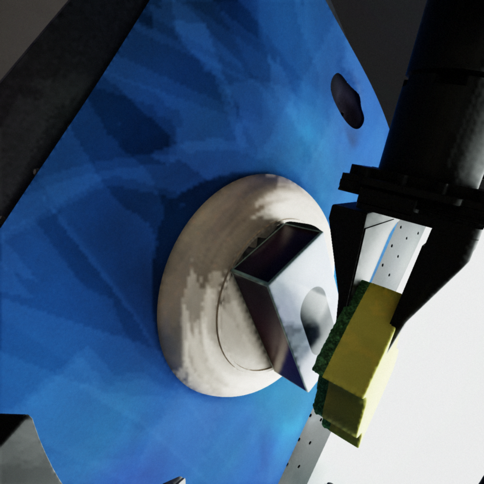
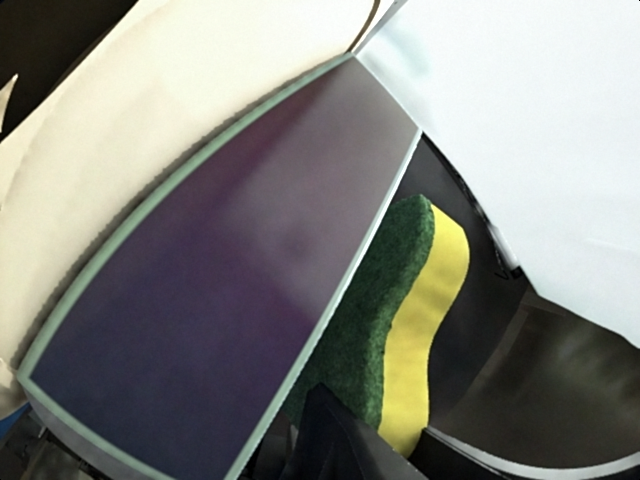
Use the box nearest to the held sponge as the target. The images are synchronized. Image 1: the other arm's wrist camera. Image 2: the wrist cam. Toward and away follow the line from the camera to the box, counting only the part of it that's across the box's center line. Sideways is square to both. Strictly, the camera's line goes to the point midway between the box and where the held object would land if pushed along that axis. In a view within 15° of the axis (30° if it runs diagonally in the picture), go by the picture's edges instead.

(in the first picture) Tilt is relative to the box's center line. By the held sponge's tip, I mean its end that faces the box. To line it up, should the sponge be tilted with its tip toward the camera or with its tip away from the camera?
Tilt it 15° with its tip away from the camera.
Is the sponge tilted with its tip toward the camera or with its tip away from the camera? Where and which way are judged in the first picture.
It's tilted 15° with its tip toward the camera.
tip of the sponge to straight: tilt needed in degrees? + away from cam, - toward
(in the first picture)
+15°
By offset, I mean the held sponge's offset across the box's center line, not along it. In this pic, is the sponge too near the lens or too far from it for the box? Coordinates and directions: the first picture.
Too near
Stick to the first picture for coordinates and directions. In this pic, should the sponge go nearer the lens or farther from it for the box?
Farther
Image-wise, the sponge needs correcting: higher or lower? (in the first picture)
Higher
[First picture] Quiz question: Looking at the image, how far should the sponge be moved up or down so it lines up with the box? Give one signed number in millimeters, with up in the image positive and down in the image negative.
+18.2 mm
